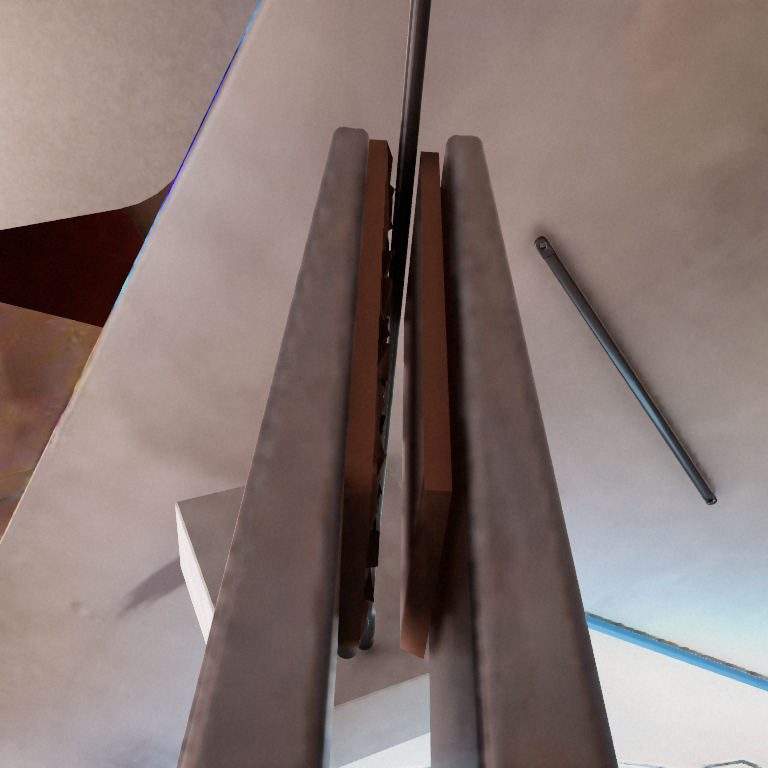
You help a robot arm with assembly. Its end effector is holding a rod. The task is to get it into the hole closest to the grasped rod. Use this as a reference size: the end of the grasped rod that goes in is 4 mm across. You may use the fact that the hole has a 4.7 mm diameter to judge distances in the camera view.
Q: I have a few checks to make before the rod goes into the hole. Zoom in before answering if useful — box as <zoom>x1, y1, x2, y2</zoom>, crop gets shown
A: <zoom>310, 570, 420, 680</zoom>
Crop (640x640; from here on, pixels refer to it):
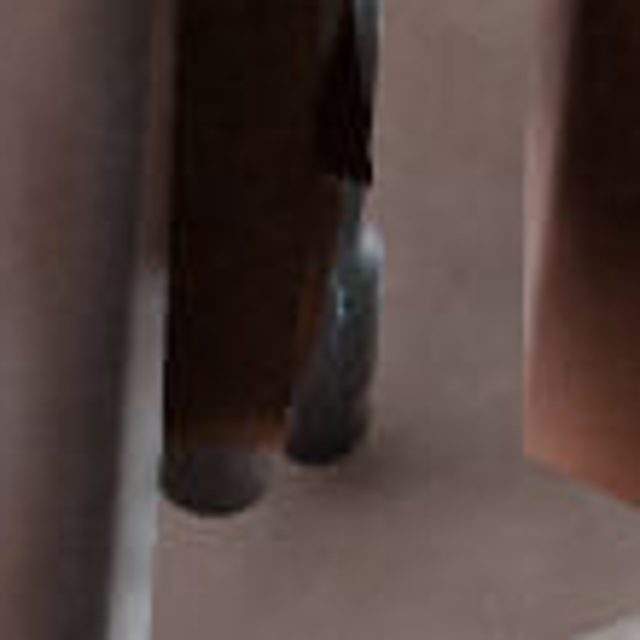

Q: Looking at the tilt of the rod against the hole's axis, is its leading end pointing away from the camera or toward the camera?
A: away

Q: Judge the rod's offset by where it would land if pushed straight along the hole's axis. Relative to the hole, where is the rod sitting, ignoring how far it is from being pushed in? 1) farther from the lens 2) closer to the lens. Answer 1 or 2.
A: 1

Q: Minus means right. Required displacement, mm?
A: 3.5 mm

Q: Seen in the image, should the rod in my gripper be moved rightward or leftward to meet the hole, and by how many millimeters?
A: Leftward, 3.5 mm

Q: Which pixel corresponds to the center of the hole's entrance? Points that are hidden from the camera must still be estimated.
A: [213, 460]

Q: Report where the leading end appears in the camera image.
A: [313, 434]

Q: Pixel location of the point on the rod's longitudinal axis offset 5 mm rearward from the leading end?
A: [319, 368]

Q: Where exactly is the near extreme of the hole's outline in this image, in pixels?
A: [206, 517]

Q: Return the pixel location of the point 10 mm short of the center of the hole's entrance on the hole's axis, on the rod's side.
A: [229, 282]

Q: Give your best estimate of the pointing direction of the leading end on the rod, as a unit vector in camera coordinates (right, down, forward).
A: [-0.06, 0.69, 0.72]

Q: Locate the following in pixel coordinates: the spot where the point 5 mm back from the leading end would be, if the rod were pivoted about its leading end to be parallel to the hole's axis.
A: [323, 346]

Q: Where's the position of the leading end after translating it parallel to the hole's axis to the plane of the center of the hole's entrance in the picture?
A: [313, 434]
